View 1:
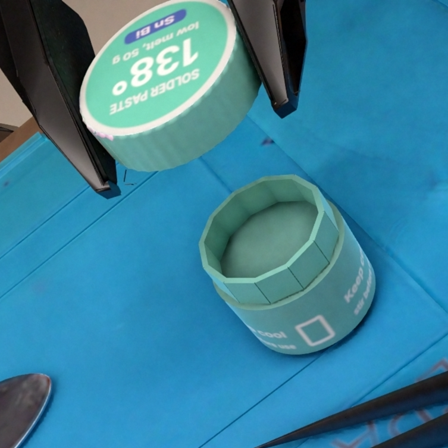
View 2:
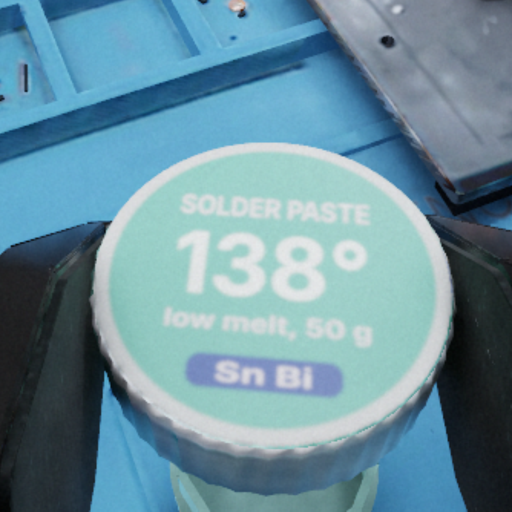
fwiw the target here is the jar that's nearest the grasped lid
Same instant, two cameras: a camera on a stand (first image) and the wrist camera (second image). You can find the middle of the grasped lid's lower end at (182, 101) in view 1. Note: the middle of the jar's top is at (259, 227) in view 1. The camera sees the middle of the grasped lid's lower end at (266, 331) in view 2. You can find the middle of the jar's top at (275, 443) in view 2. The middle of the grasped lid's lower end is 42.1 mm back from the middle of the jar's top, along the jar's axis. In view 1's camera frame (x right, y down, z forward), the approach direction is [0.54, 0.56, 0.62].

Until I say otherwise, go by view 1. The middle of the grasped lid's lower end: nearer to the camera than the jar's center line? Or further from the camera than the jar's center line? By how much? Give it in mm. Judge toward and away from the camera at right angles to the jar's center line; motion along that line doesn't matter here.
0.6 mm further
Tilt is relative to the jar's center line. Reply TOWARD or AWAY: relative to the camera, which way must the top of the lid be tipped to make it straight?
AWAY
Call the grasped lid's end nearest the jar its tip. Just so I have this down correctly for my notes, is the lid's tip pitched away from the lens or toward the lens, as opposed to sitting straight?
Away
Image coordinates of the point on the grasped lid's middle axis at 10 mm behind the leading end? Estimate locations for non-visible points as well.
(159, 70)
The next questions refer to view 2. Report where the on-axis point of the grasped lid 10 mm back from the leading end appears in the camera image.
(269, 285)
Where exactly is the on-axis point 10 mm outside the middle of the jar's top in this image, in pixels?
(277, 420)
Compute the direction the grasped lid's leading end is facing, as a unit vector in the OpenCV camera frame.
[0.04, 0.61, 0.79]
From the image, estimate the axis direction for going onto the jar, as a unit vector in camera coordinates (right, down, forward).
[0.05, 0.58, 0.81]
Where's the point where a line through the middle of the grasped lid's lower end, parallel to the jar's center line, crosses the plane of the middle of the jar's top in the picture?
(259, 452)
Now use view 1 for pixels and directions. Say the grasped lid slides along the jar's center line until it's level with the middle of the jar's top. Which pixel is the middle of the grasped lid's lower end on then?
(268, 219)
